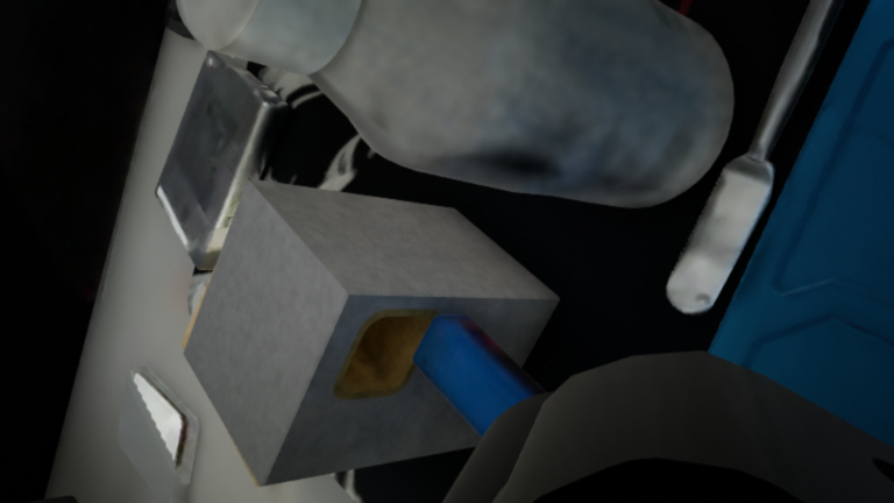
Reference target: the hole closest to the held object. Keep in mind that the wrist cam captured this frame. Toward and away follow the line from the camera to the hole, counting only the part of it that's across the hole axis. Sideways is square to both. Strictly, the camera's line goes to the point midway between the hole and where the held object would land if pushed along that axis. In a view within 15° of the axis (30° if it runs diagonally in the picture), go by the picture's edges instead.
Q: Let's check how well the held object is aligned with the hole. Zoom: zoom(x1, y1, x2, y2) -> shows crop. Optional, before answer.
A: zoom(290, 180, 610, 500)
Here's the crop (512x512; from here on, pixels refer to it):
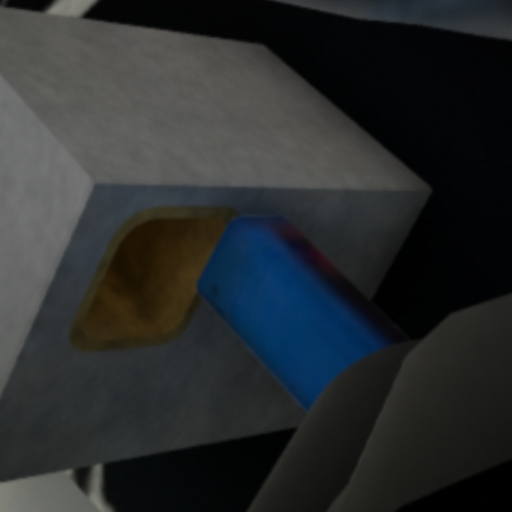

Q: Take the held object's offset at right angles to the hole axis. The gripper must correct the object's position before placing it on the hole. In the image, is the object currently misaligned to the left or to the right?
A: To the right

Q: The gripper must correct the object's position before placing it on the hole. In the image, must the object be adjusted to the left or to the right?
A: To the left

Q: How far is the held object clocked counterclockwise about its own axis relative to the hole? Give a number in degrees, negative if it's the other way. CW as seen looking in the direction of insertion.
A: 0

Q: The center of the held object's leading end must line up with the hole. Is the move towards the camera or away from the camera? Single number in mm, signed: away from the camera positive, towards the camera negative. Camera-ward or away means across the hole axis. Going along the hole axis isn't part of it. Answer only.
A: -6

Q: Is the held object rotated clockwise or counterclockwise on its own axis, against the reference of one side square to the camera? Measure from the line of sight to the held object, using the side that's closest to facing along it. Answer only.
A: counterclockwise

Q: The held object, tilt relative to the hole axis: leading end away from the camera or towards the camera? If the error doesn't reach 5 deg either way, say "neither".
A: neither

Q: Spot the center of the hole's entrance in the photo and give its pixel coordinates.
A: (154, 279)

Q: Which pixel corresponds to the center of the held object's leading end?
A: (233, 248)

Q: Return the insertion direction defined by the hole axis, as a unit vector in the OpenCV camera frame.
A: [-0.58, -0.53, 0.62]

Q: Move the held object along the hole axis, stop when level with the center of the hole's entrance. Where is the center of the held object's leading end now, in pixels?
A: (230, 245)

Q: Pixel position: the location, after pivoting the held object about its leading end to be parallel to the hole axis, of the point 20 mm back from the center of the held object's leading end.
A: (327, 347)
